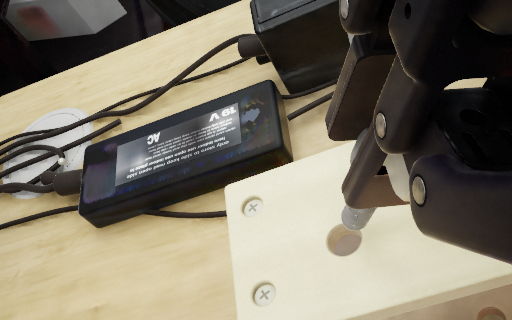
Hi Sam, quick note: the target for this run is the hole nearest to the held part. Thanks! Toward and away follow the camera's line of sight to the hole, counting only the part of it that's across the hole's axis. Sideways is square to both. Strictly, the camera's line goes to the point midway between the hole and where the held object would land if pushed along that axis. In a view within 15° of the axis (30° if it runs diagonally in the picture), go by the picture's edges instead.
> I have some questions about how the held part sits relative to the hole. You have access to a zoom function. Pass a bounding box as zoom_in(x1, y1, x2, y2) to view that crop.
zoom_in(290, 170, 410, 290)
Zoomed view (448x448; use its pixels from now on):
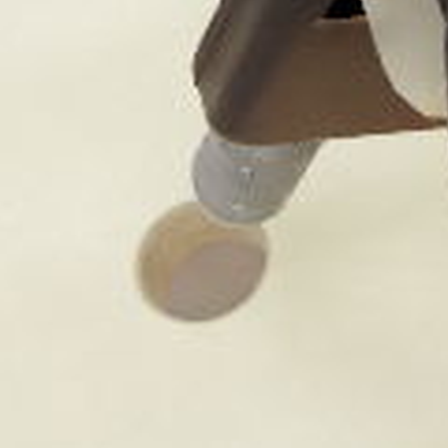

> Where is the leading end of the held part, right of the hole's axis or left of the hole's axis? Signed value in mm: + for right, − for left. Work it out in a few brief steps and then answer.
Bottom at (229, 198), hole at (200, 259)
Gap along the axis ≈ 9.0 mm
Pushed straight in, it lands at (255, 242)
Its miss has a component of 55.8 px right
Scale that way ≈ 10.66 px/mm
Offset = 55.8 / 10.66 = 5.2 mm
Answer: 5.2

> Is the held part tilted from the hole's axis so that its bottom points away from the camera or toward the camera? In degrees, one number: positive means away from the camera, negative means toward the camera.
18

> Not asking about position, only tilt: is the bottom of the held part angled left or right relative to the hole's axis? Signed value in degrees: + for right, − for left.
-22

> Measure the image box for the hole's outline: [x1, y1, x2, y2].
[138, 201, 264, 318]

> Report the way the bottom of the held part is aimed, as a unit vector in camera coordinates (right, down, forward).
[-0.08, 0.48, 0.87]

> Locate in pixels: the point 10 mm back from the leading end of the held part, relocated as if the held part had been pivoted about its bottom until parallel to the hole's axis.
(198, 145)

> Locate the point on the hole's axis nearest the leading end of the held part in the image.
(172, 215)

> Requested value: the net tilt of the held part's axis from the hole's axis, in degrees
29°
